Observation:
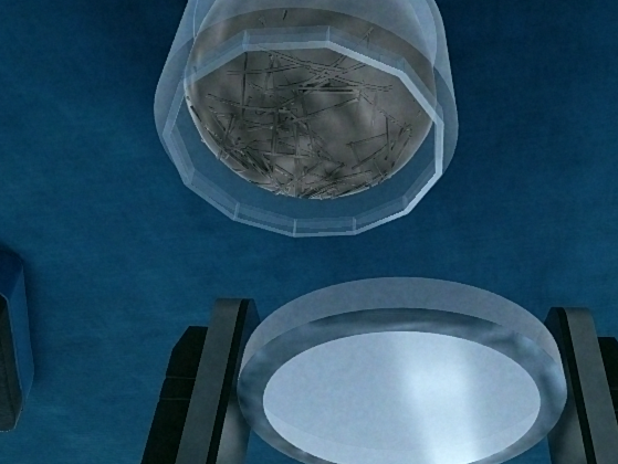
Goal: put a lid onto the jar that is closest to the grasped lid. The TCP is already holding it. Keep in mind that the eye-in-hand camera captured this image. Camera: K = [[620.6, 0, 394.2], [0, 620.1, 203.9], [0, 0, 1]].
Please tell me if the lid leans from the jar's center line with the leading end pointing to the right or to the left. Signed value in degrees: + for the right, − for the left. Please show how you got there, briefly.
Leading end at (401, 378)
10 mm back along its center line: (401, 426)
If it were straight, that would be at (402, 429)
The difference has a component of 2.1 px to the left
At about 5.37 px/mm, that's 2.1 / 5.37 = 0.4 mm
Its tail end leans asin(0.4 / 10) = 2° that way, so its leading end points to the right
Final answer: 2

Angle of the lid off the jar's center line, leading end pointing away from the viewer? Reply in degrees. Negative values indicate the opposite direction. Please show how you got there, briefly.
If it were straight, the lid would be seen about 66° from end-on
It's seen about 59° from end-on
Its tail end leans 66 - 59 = 7° toward the viewer, so its leading end points away from the viewer
Final answer: 7

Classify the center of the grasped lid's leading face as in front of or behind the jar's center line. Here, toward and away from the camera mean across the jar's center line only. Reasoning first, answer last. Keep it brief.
Leading end at (401, 378), jar at (307, 155)
Gap along the axis ≈ 35.0 mm
Pushed straight on, it lands at (396, 235)
Its miss has a component of 77.7 px away from the viewer
Scale that way ≈ 2.99 px/mm
Offset = 77.7 / 2.99 = 26.0 mm
Final answer: behind

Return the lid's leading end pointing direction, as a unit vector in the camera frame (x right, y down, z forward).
[0.01, -0.68, 0.73]

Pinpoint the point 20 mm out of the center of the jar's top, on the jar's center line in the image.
(300, 236)

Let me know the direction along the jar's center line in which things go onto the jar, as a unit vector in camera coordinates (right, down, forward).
[-0.02, -0.77, 0.64]
